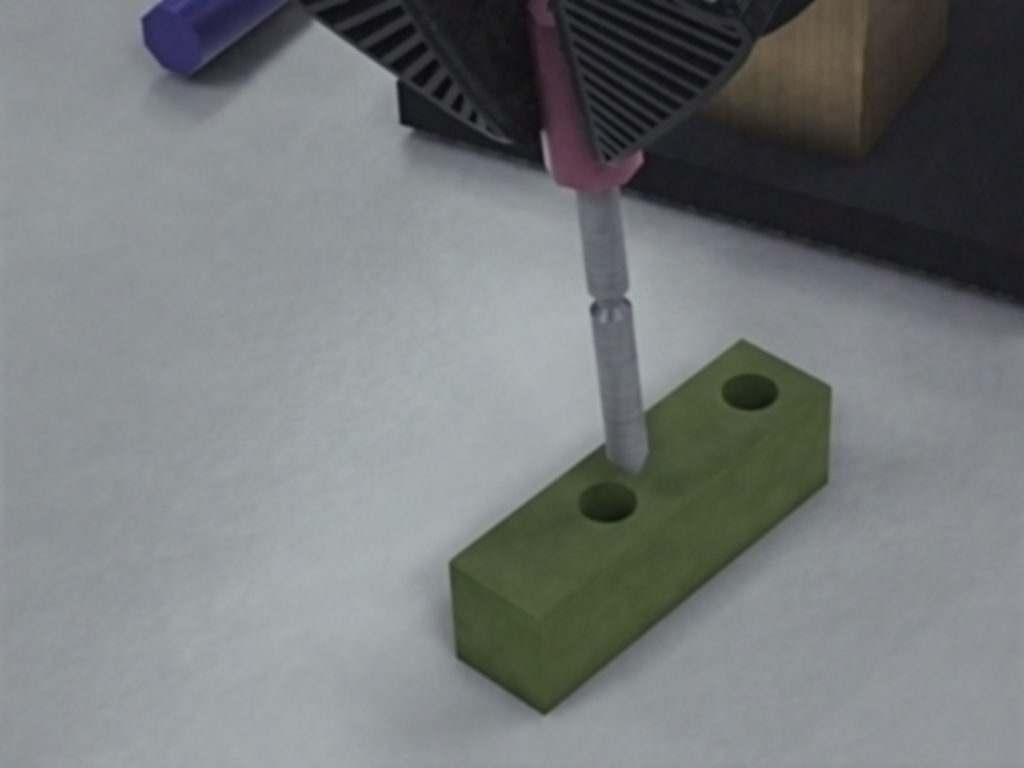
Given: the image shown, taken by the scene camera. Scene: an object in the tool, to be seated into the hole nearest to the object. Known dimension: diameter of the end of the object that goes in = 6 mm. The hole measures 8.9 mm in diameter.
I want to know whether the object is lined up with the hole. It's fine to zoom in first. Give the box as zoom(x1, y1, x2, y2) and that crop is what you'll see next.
zoom(530, 300, 780, 550)
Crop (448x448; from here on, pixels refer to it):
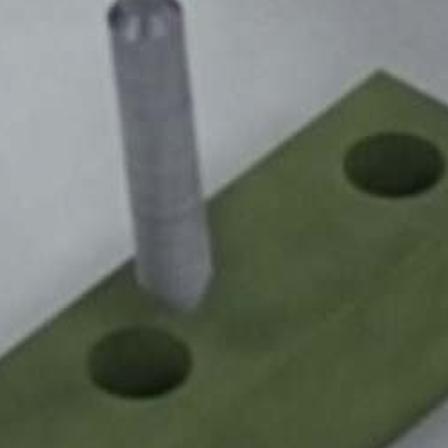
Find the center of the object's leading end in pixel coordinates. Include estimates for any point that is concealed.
(178, 303)
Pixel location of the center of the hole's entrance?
(139, 363)
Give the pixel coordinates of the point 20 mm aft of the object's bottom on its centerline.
(156, 117)
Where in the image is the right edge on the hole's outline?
(193, 361)
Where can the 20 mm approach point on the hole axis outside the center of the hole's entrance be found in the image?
(133, 179)
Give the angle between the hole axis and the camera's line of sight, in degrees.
47
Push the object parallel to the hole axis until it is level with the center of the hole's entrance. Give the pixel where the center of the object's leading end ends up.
(179, 363)
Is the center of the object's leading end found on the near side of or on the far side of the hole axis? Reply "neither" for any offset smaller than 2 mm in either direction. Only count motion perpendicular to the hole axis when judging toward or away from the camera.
neither
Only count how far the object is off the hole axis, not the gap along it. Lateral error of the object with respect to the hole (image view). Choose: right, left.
Right
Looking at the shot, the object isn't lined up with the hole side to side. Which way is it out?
Right
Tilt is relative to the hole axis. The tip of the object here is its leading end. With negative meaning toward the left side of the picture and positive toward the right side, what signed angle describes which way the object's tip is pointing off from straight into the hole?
+4°
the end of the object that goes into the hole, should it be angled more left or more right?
left
